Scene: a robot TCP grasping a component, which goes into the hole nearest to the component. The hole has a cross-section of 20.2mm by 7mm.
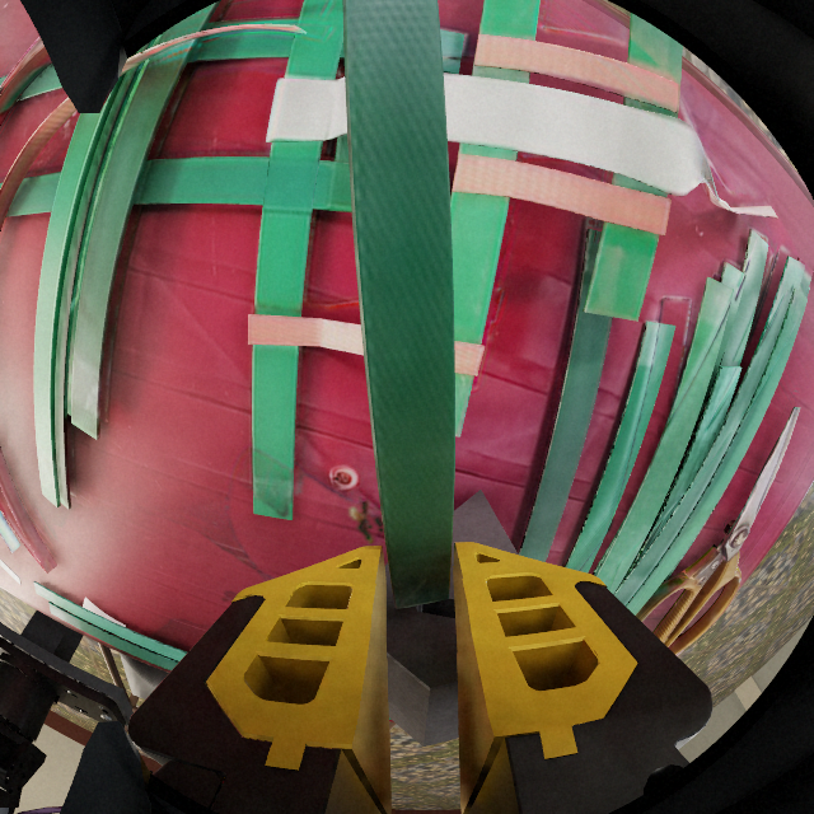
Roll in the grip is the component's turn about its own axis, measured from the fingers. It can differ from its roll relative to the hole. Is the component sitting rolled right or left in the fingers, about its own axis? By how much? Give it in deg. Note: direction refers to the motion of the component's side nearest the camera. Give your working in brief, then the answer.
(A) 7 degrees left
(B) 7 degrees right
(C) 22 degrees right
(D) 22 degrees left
Across its leading end, its midline runs from [395, 607] to [448, 599]
Square in the fingers, that would run from [395, 604] to [448, 601]
So it's rolled about 7° right
Final answer: B

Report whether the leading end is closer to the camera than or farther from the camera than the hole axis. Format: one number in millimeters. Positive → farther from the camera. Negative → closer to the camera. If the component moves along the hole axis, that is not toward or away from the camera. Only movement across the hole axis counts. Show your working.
Leading end at [421, 603], hole at [452, 608]
Gap along the axis ≈ 7.0 mm
Pushed straight in, it lands at [421, 619]
Its miss has a component of 13.0 px closer to the camera
Scale that way ≈ 2.76 px/mm
Offset = 13.0 / 2.76 = 4.7 mm
Final answer: -4.7

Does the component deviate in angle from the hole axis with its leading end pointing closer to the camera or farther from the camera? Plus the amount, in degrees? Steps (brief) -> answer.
If it were straight, the component would be seen about 39° from end-on
It's seen about 34° from end-on
Its rear end leans 39 - 34 = 5° closer to the camera, so its leading end points farther from the camera
Final answer: 5 degrees farther

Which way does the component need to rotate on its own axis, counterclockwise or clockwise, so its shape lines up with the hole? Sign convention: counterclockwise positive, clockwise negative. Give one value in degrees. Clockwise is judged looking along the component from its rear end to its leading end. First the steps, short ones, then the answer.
Across its leading end, its midline runs from [395, 607] to [448, 599]
Matched to the hole, that would run from [396, 598] to [448, 607]
So it's rolled about 22° counterclockwise
Final answer: -22

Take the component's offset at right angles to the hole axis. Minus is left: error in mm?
-8.3 mm

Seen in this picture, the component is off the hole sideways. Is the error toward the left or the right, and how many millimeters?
Toward the left, 8.3 mm

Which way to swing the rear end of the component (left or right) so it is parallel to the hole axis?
right
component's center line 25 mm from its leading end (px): [416, 539]
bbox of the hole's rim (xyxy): [416, 594, 488, 622]
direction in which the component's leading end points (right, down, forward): [0.07, 0.88, 0.47]
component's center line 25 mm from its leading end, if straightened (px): [424, 533]
